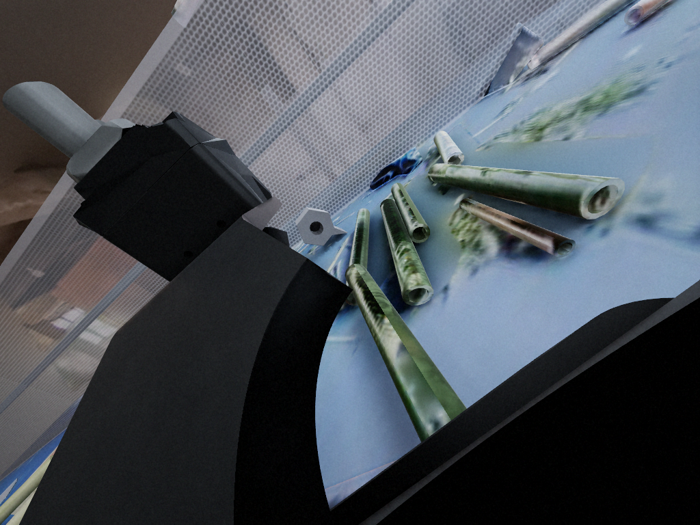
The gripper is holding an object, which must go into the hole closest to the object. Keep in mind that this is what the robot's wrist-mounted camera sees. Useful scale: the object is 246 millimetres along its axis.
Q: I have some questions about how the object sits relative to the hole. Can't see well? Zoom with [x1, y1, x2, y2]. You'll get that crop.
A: [280, 200, 420, 340]
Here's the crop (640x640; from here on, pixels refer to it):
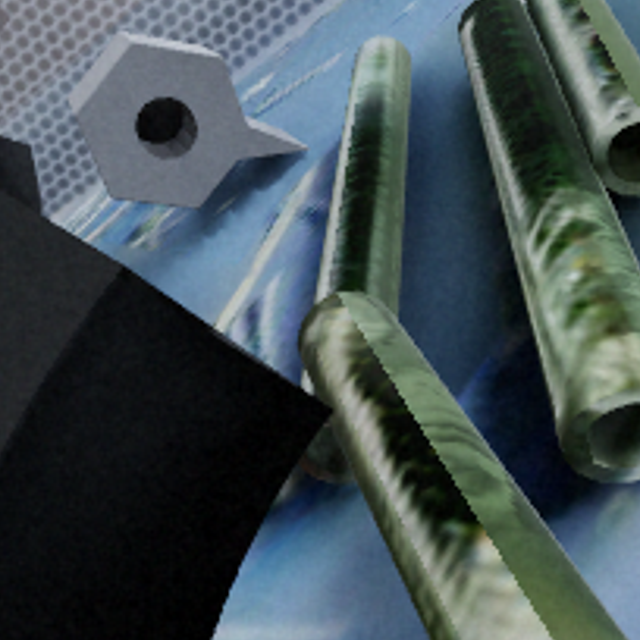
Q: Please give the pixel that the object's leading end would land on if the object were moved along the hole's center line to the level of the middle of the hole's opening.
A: (187, 152)
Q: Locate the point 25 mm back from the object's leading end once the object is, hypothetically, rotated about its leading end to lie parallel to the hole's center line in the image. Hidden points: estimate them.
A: (384, 382)
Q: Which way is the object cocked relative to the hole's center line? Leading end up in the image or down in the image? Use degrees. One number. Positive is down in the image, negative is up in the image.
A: -2.9
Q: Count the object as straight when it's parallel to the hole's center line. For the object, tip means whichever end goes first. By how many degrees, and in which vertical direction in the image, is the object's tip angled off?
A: 2.9° up
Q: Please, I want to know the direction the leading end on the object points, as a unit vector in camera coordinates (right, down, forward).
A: [-0.22, -0.37, 0.90]
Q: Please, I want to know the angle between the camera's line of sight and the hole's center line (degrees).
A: 12.7
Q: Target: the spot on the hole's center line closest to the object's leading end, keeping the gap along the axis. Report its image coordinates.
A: (312, 297)
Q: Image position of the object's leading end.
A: (348, 339)
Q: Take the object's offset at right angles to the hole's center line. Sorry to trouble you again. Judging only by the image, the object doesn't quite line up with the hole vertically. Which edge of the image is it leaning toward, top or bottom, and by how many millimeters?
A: Bottom, 11.5 mm
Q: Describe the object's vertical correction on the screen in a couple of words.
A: Move it up
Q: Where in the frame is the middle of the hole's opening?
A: (166, 128)
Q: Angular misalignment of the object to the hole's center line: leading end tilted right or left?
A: right
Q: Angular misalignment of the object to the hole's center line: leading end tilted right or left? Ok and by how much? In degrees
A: 3.9 degrees right
